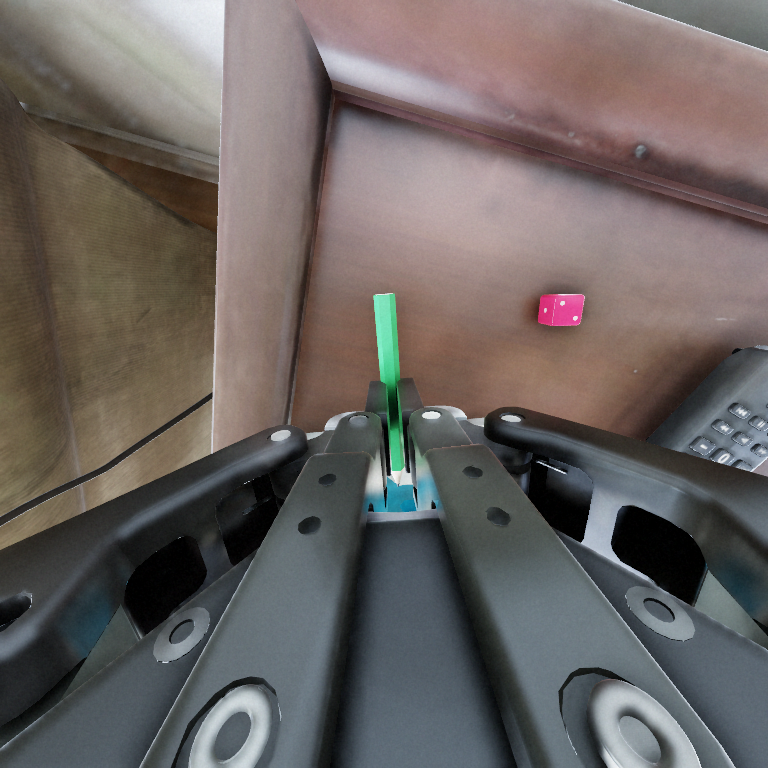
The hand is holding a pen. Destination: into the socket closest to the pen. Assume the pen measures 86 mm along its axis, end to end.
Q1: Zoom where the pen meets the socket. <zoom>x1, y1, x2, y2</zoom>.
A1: <zoom>340, 420, 450, 530</zoom>
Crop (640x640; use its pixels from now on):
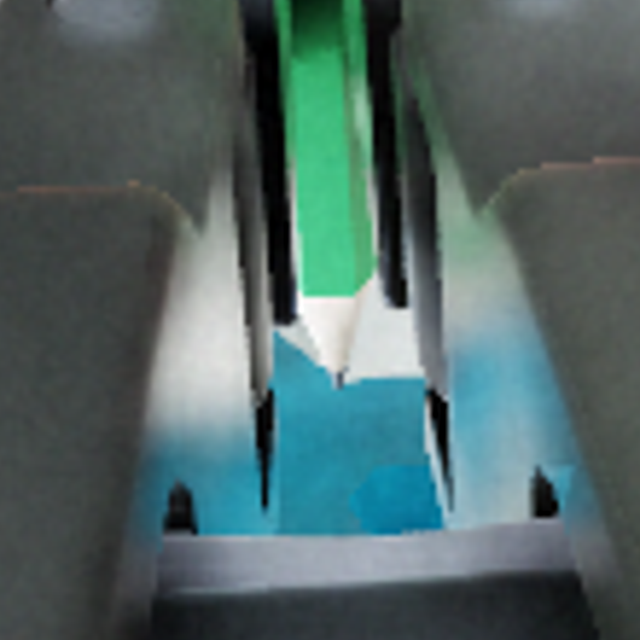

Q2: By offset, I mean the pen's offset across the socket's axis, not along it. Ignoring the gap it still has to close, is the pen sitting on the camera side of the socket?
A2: No

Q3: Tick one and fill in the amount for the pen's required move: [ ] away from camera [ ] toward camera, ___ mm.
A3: Toward camera, 4.9 mm

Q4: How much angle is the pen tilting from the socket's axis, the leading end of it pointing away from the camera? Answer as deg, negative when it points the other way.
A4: -0.1

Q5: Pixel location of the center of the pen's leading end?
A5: (338, 388)

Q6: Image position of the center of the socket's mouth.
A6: (403, 501)

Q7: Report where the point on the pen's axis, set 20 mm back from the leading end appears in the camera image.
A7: (323, 173)

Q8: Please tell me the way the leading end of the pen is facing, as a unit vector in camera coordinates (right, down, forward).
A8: [0.08, 0.94, 0.33]

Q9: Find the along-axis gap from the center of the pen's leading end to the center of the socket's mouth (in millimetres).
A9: 7.1

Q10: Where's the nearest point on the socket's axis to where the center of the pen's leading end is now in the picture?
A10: (399, 429)

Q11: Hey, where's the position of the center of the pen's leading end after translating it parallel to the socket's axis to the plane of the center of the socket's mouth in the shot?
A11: (344, 459)

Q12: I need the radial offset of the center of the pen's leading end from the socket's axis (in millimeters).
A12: 6.7
